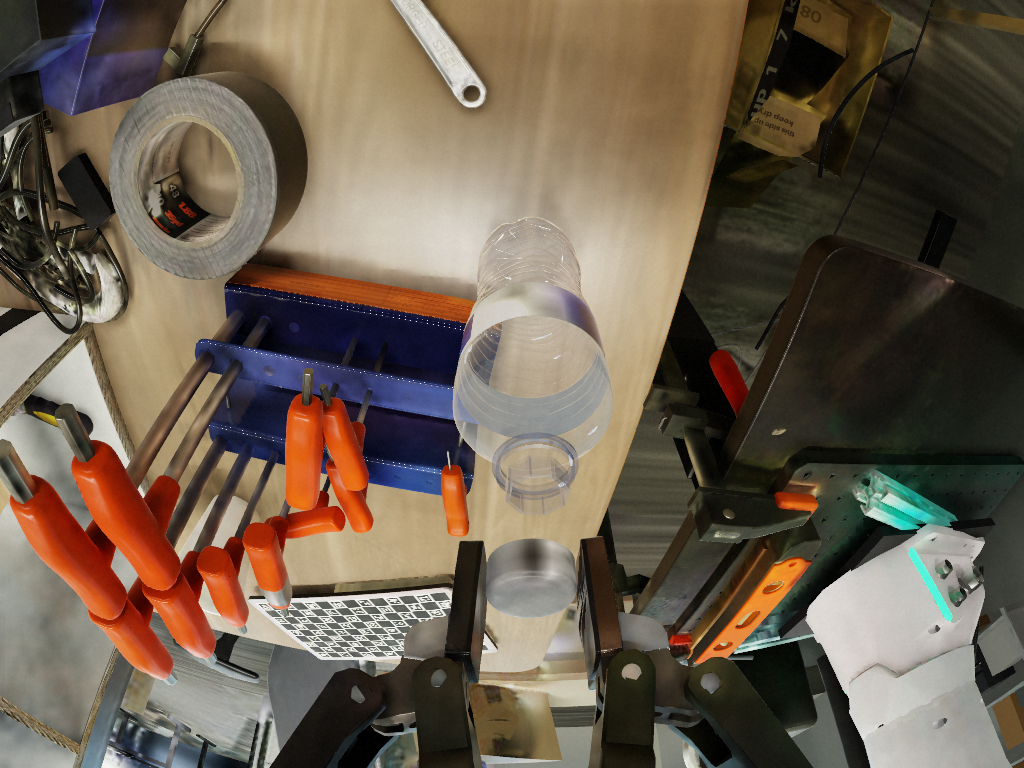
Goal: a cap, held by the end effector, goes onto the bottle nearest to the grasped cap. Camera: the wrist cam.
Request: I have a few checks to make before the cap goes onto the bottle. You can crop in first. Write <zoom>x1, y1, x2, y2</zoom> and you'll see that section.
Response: <zoom>430, 420, 610, 600</zoom>
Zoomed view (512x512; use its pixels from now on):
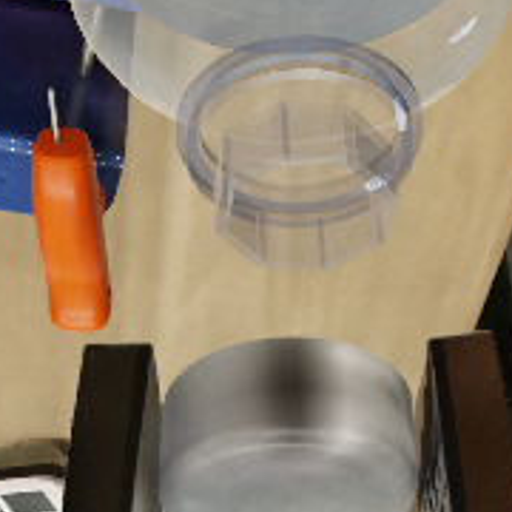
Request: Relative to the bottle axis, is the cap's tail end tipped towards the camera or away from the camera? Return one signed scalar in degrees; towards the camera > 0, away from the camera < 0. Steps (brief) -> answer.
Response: If it were straight, the cap would be seen about 57° from end-on
It's seen about 56° from end-on
Its tail end leans 57 - 56 = 1° towards the camera, so its leading end points away from the camera
Final answer: +1
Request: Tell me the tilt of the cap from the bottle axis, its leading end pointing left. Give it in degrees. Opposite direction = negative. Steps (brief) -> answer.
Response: Leading end at (287, 413)
10 mm back along its center line: (289, 493)
If it were straight, that would be at (290, 494)
The difference has a component of 1.2 px left
At about 10.0 px/mm, that's 1.2 / 10.0 = 0.1 mm
Its tail end leans asin(0.1 / 10) = 1° that way, so its leading end points right
Final answer: -1
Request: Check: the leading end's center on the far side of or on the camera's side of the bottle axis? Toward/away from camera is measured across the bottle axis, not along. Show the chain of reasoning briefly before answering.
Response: Leading end at (287, 413), bottle at (306, 215)
Gap along the axis ≈ 25.9 mm
Pushed straight on, it lands at (280, 227)
Its miss has a component of 11.3 px away from the camera
Scale that way ≈ 5.55 px/mm
Offset = 11.3 / 5.55 = 2.0 mm
Final answer: Far side
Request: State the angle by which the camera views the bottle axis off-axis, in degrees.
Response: 49°
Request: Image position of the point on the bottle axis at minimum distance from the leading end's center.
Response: (316, 401)
